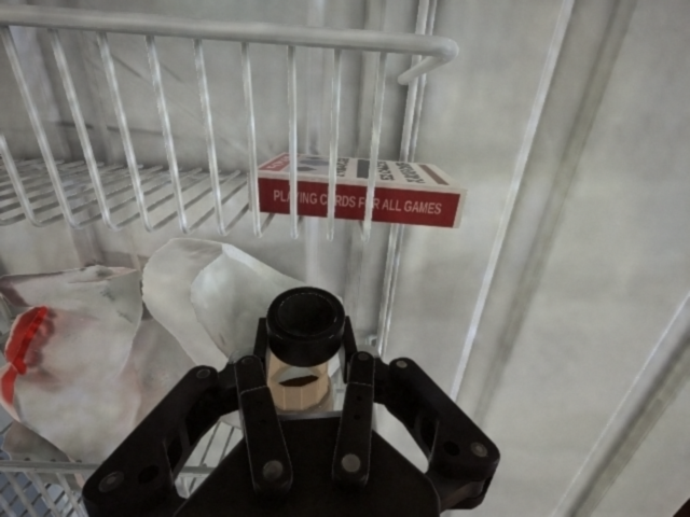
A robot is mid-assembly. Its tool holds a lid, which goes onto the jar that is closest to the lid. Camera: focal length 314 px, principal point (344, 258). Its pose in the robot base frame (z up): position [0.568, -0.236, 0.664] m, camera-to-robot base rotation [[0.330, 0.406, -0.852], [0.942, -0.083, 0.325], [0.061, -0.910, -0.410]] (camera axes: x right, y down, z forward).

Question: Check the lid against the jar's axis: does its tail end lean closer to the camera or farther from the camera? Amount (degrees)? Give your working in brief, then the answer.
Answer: If it were straight, the lid would be seen about 52° from end-on
It's seen about 40° from end-on
Its tail end leans 52 - 40 = 12° closer to the camera, so its leading end points farther from the camera
So: 12° closer
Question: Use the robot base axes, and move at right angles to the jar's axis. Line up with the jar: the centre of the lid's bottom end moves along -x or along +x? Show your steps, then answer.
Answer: Move right ≈ -5.2 mm, along [0.21, 0.98, 0.00]
Move farther from the camera ≈ -9.6 mm, along [-0.98, 0.21, 0.00]
x: -5.2 × 0.21 + -9.6 × -0.98 = 8.3 mm
So: +x
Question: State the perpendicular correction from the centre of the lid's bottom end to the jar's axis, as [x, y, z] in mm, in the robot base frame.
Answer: [8.3, -7.1, 0.0]
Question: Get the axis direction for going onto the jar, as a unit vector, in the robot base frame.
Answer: [0.00, 0.00, -1.00]
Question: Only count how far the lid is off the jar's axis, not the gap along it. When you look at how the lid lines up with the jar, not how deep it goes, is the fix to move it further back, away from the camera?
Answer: No
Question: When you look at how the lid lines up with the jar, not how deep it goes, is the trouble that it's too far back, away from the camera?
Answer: Yes
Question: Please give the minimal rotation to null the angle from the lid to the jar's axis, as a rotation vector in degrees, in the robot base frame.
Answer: [-2, -12, 0]
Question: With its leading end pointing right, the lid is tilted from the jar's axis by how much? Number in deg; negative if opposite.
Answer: 0
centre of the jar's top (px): (296, 363)
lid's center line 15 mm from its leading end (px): (306, 318)
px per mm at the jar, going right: 1.7
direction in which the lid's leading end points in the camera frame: [-0.09, 0.80, 0.59]
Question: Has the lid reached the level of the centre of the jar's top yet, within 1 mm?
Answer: no
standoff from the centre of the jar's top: 12.2 mm
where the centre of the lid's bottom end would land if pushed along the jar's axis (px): (305, 351)
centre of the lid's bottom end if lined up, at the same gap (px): (296, 346)
